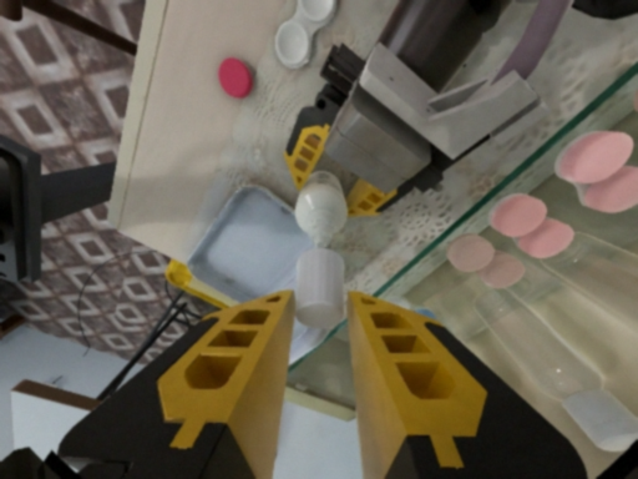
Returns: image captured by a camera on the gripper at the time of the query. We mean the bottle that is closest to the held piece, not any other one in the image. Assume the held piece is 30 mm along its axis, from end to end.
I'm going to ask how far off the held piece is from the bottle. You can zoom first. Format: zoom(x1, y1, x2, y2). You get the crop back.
zoom(250, 200, 380, 330)
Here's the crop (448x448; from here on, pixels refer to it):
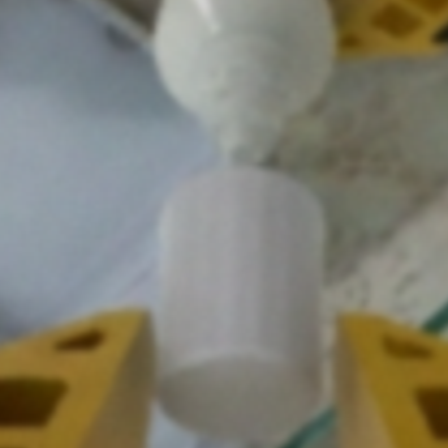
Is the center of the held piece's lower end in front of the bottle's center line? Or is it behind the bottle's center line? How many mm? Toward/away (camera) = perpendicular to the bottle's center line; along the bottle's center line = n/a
In front, 2 mm
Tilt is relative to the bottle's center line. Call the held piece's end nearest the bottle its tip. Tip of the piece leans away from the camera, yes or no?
No
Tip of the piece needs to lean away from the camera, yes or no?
Yes
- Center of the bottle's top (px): x=243, y=155
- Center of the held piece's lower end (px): x=242, y=224
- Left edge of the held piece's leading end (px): x=161, y=221
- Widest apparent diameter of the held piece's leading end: 163 px
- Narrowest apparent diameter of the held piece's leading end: 114 px
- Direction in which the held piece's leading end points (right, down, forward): [0.02, -0.62, 0.78]
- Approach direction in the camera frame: [0.03, -0.49, 0.87]
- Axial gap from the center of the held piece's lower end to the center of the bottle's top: 23 mm
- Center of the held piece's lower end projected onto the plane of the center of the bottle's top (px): x=244, y=147
